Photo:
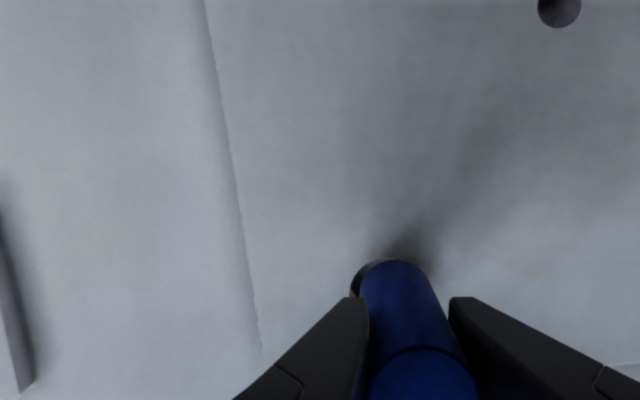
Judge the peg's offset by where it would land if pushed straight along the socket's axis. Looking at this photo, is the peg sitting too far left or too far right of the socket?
It's sitting too far right.

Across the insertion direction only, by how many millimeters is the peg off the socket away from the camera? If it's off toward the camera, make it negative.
-2 mm

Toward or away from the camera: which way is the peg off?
Toward the camera
